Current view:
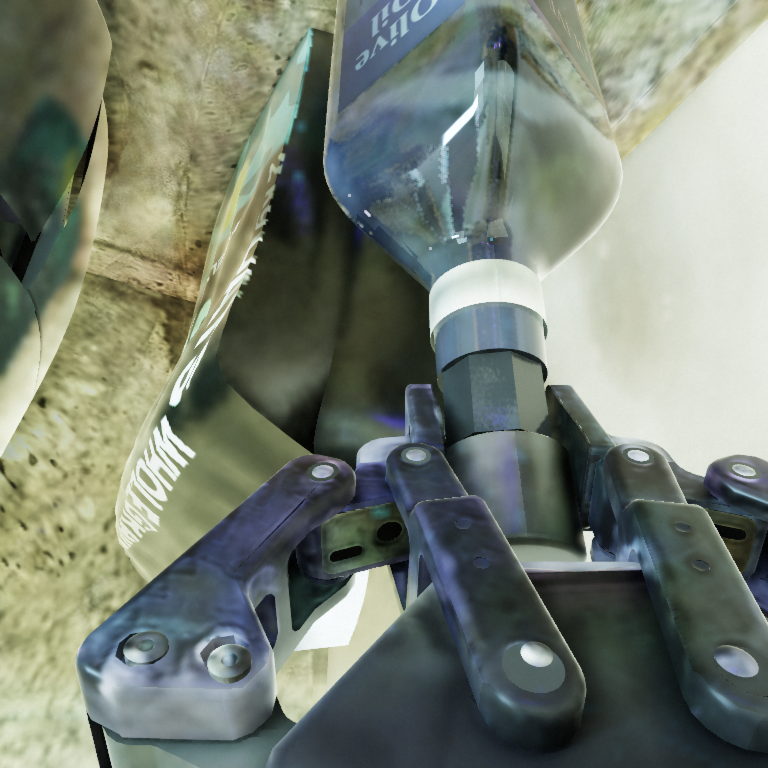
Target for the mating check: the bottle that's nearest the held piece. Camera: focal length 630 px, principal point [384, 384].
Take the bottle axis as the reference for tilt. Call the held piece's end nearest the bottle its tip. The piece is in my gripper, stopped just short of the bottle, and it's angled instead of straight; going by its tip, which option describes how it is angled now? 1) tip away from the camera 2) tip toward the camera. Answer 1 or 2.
1

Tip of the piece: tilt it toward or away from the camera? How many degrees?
Toward, 4°

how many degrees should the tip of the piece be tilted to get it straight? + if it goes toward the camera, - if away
+4°
